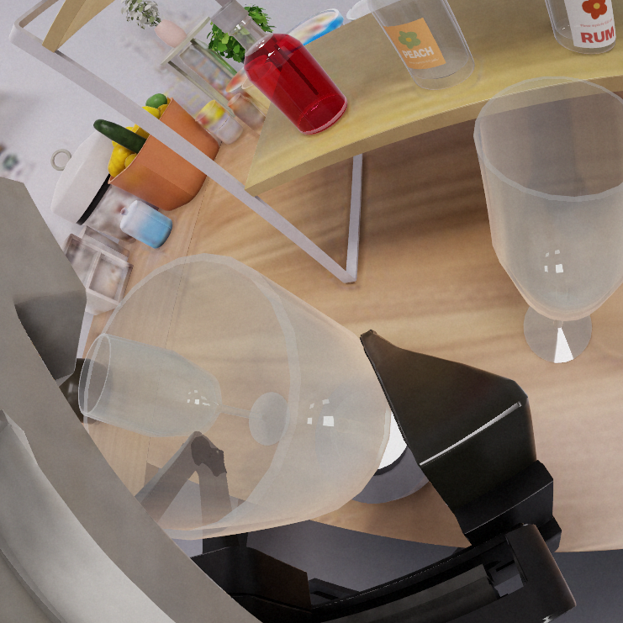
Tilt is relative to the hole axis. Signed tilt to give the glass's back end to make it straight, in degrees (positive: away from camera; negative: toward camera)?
+14°
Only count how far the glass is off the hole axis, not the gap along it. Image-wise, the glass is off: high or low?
High
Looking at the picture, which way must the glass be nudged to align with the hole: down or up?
Down
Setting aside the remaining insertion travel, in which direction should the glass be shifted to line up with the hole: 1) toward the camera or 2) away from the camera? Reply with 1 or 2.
2
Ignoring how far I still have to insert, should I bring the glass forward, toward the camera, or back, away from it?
I should bring it back.
